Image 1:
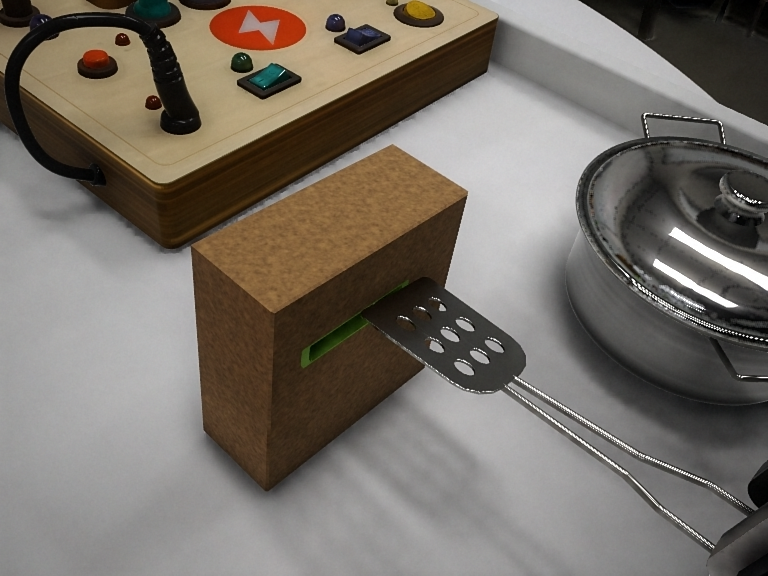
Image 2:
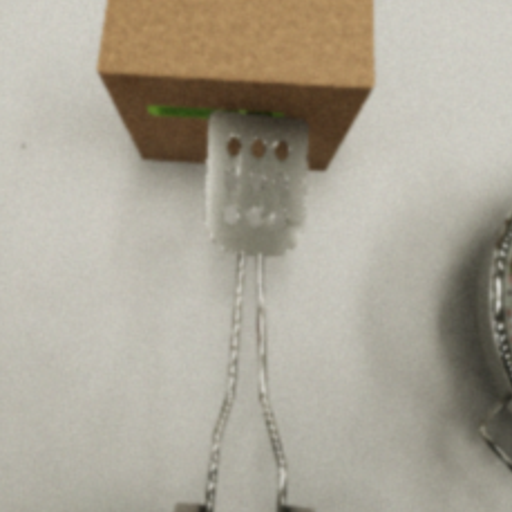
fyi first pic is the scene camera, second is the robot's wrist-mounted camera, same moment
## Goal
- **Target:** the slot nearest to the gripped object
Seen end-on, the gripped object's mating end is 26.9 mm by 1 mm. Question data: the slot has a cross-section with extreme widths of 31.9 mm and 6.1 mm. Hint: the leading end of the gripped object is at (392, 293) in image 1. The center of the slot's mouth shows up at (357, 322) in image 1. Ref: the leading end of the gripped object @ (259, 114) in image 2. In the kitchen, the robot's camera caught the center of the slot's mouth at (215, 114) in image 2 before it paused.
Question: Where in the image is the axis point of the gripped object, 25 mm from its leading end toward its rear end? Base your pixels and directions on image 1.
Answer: (470, 350)

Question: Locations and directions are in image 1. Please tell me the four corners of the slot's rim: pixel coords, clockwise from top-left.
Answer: (309, 346), (402, 284), (399, 301), (308, 363)

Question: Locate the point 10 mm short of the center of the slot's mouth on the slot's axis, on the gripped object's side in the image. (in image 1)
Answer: (387, 345)

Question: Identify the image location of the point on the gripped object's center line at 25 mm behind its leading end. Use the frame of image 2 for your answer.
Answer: (255, 206)

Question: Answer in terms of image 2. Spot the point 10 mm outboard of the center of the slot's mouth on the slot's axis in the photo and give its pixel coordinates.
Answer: (212, 149)

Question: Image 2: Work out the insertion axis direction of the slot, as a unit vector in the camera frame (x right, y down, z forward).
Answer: [0.07, -0.95, 0.31]

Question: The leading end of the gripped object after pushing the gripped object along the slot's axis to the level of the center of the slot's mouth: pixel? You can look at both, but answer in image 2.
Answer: (259, 113)

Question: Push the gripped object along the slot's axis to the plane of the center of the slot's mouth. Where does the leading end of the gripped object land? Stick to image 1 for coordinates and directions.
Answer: (391, 292)

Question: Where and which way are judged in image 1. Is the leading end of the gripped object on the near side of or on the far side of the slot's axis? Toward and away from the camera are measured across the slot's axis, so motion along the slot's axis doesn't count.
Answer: Far side

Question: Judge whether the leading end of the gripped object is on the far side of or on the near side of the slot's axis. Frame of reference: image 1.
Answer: Far side

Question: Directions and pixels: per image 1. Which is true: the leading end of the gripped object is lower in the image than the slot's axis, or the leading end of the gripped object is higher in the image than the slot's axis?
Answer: Higher

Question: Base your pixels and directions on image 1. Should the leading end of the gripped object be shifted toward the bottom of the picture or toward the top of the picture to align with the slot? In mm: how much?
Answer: 10.9 mm down

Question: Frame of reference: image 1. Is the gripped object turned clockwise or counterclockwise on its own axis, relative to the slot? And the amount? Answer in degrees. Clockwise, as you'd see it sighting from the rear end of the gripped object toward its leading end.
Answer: 8 degrees clockwise

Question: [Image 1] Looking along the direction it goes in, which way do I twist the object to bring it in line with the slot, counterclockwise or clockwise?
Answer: Twist it 8° counterclockwise.
